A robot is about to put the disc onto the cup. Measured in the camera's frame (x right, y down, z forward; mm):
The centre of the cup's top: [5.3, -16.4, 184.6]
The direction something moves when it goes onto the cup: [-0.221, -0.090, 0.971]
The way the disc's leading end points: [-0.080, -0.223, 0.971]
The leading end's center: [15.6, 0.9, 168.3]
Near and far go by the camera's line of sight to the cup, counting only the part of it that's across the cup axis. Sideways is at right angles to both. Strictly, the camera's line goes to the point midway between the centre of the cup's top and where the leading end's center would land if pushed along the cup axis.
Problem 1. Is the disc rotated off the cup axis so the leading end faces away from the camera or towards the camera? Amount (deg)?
away, 6.7 degrees
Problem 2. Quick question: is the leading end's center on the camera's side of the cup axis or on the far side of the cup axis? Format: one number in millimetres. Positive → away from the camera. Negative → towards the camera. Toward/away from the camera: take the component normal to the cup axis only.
+9
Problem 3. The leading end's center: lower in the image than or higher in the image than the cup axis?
lower
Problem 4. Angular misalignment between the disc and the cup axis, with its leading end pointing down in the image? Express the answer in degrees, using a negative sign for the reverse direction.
-8.9
